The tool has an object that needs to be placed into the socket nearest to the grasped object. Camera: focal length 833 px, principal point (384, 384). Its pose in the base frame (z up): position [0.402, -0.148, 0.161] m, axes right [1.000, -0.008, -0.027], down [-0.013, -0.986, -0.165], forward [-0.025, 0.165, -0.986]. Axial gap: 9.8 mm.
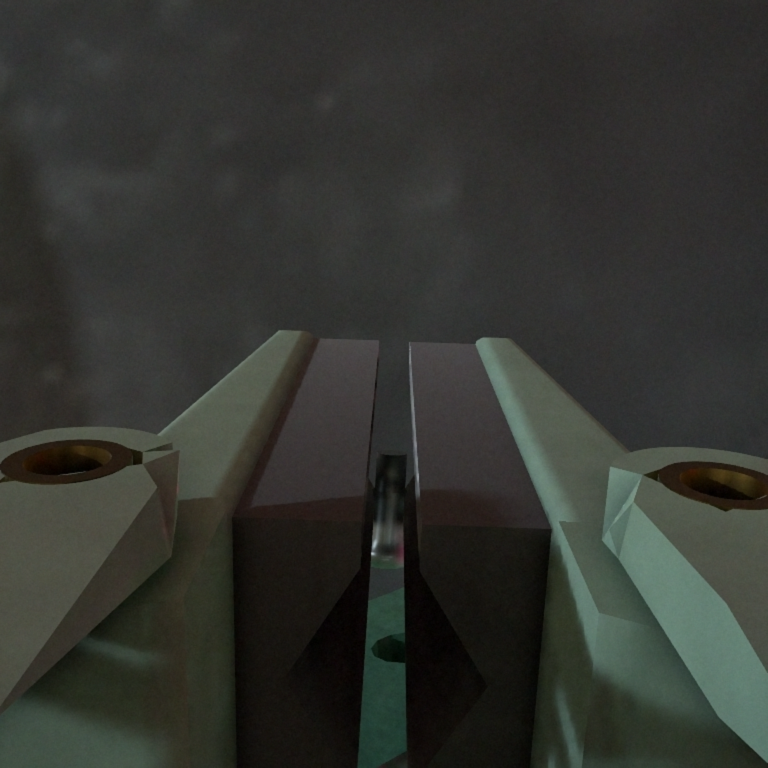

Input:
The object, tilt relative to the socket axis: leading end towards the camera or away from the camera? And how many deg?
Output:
Towards, 1°
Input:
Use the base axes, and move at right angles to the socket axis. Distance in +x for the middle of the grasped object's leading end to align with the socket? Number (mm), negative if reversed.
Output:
+1.7
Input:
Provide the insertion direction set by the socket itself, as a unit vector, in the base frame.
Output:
[0.06, -0.96, -0.28]
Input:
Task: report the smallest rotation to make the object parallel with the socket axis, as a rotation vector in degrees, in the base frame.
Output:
[2, -2, 7]
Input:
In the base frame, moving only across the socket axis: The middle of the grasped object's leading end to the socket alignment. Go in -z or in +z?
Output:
+z
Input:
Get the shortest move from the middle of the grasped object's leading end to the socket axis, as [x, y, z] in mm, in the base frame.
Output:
[1.7, -0.3, 1.5]
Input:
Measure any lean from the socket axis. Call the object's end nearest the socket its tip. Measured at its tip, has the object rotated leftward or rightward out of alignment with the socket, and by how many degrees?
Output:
Leftward, 7°
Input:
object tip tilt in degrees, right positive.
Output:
-7
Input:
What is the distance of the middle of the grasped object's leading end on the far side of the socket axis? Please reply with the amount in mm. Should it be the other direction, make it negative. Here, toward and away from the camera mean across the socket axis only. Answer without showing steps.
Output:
+1.6
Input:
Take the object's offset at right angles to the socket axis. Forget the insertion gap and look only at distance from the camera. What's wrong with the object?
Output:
Too far from the camera.
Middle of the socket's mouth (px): (406, 646)
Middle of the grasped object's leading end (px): (385, 564)
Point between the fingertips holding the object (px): (391, 434)
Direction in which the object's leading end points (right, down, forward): [-0.05, 0.99, 0.09]
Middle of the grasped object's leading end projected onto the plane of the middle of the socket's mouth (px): (392, 642)
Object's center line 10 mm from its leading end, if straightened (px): (379, 482)
